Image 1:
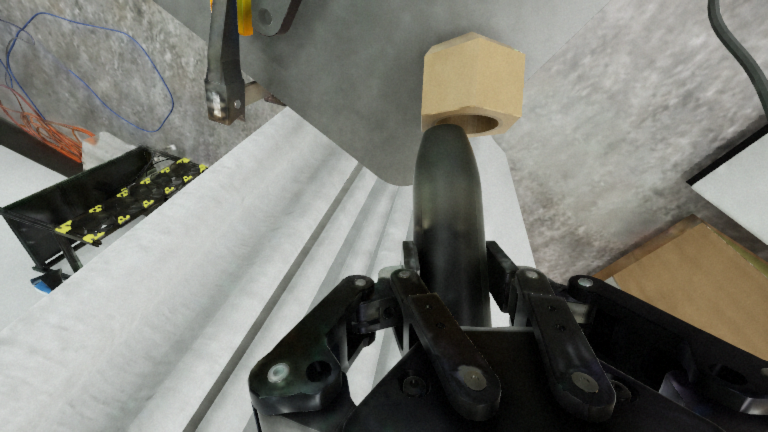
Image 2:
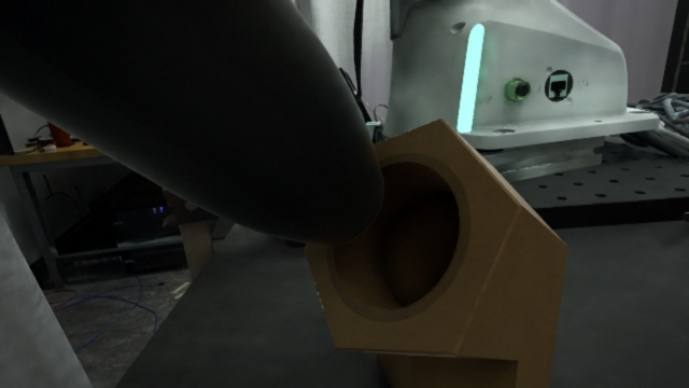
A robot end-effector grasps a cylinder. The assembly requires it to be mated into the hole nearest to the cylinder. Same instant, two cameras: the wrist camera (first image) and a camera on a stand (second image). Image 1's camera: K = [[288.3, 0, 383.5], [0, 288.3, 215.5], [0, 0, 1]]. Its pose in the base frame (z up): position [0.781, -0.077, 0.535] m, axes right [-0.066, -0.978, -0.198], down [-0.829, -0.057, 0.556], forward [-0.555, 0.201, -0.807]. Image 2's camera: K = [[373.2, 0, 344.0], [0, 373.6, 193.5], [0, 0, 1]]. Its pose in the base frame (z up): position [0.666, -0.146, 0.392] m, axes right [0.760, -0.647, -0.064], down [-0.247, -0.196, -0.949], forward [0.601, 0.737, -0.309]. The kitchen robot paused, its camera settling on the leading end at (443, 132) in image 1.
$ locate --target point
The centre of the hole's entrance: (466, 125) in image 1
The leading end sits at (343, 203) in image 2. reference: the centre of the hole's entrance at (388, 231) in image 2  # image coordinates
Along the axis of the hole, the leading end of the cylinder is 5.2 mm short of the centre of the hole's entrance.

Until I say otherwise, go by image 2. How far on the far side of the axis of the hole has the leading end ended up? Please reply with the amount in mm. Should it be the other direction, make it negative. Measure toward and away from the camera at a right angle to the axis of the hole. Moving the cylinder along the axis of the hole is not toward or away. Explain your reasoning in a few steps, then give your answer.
Image 2: leading end at (343, 203), hole at (388, 231)
Image 1: leading end at (443, 132), hole at (466, 125)
Let g be the gap along the axis, d the offset away from image 2's camera, and s the offset downward in image 2
s ≈ -1.7 mm
In image 2 it looks 13.5 mm out along the axis: 0.63 g + 0.77 d + 0.01 s = 13.5
In image 1 it looks 4.0 mm out along the axis: 0.95 g - 0.04 d + 0.3 s = 4.0
Solving: g = 5.3 mm, d = 13.2 mm
Answer: +13.2
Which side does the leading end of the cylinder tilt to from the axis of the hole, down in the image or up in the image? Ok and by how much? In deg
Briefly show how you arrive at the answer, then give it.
Leading end at (343, 203)
50 mm back along its center line: (187, 61)
If it were straight, that would be at (146, 112)
The difference has a component of 61.9 px up in the image
At about 5.98 px/mm, that's 61.9 / 5.98 = 10.4 mm
Its rear end leans asin(10.4 / 50) = 12° that way, so its leading end points down in the image
Answer: 12 degrees down
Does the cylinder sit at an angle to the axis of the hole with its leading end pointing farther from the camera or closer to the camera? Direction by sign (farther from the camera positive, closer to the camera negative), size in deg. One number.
+5
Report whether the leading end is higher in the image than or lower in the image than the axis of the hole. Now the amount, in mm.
1.7 mm higher
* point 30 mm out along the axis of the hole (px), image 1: (463, 175)
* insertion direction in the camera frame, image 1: [0.06, -1.00, 0.00]
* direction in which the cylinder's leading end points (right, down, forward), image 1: [0.00, -0.98, 0.21]
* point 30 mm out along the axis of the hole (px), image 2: (295, 190)
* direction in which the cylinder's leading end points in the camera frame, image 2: [0.51, 0.49, 0.71]
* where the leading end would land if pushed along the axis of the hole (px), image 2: (356, 209)
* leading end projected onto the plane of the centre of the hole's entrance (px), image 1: (443, 124)
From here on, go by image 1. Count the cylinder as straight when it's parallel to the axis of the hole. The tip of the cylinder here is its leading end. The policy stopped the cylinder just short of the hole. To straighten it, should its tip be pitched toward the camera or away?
Its tip should be pitched toward the camera.
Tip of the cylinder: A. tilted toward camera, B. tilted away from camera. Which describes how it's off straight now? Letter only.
B
